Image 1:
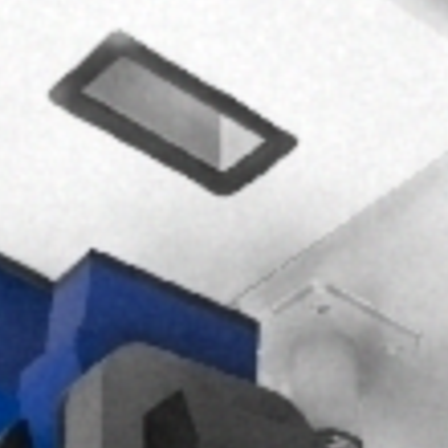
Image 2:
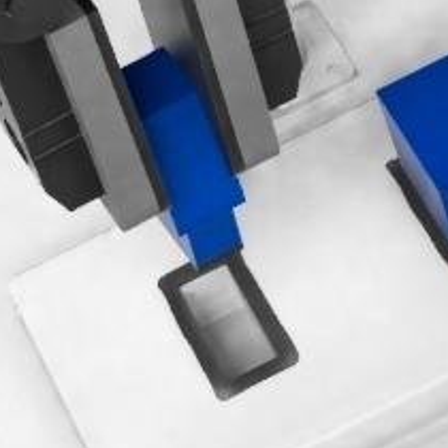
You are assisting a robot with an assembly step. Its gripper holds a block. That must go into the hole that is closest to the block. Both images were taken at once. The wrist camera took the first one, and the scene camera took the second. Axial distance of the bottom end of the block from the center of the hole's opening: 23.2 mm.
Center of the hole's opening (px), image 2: (226, 319)
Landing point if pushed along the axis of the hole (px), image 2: (233, 322)
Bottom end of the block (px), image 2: (189, 217)
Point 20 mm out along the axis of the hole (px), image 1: (170, 275)

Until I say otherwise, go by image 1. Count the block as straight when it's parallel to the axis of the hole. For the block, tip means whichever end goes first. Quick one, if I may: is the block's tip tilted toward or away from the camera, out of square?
Toward

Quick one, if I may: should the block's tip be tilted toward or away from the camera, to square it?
Away

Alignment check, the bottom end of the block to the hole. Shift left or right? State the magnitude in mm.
Right, 1.1 mm

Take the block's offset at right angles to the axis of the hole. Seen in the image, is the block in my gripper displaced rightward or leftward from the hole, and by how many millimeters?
Leftward, 1.1 mm
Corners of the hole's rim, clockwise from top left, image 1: (75, 94), (122, 54), (271, 143), (223, 179)
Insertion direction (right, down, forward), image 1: [0.07, -0.74, 0.67]
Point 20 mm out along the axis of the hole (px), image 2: (188, 230)
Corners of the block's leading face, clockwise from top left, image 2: (135, 187), (179, 163), (244, 248), (199, 273)
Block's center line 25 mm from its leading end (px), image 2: (150, 90)
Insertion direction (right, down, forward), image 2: [0.27, 0.62, 0.74]
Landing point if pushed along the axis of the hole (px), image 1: (164, 118)
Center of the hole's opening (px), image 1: (174, 119)

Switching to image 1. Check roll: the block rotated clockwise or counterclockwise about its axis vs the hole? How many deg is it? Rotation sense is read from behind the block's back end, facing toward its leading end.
Counterclockwise, 6°

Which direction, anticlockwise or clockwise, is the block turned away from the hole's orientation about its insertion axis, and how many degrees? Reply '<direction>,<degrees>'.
anticlockwise,6
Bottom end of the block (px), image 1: (157, 301)
